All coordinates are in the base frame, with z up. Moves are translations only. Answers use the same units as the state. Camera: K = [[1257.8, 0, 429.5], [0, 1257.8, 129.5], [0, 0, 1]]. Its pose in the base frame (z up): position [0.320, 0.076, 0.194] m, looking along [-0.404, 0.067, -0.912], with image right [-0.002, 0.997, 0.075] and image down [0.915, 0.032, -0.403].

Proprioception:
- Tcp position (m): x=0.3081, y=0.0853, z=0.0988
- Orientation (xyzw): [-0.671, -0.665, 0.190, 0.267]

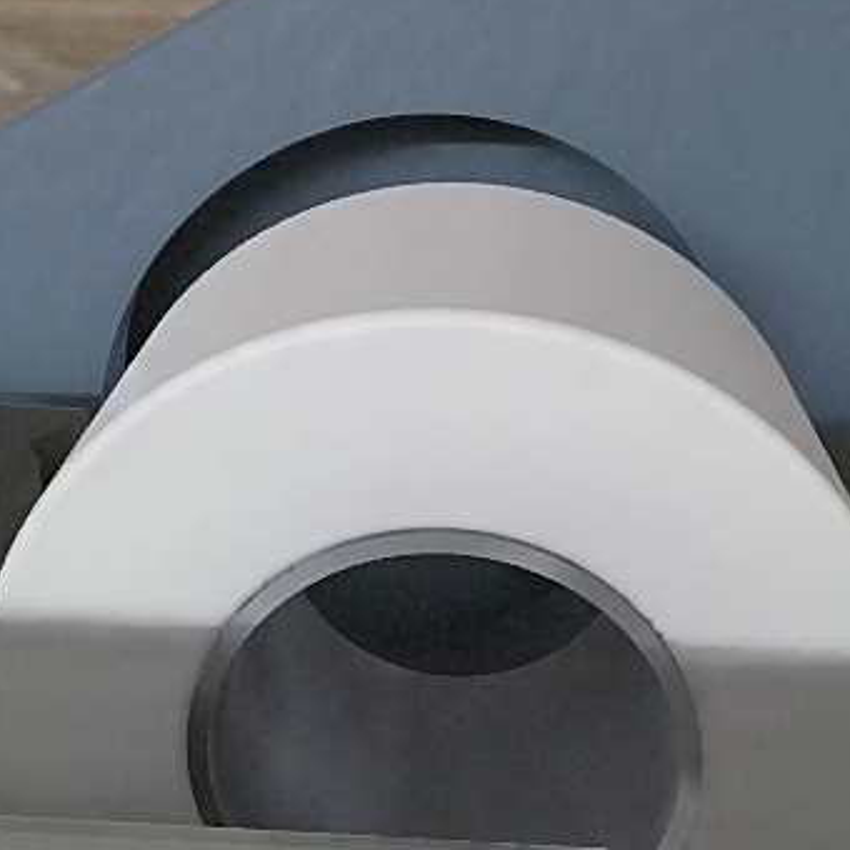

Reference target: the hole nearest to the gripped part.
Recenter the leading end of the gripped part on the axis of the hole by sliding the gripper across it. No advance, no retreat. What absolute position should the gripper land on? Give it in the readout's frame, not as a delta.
x=0.3063, y=0.0843, z=0.0999
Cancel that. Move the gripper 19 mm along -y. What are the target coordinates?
x=0.3081, y=0.0663, z=0.0988
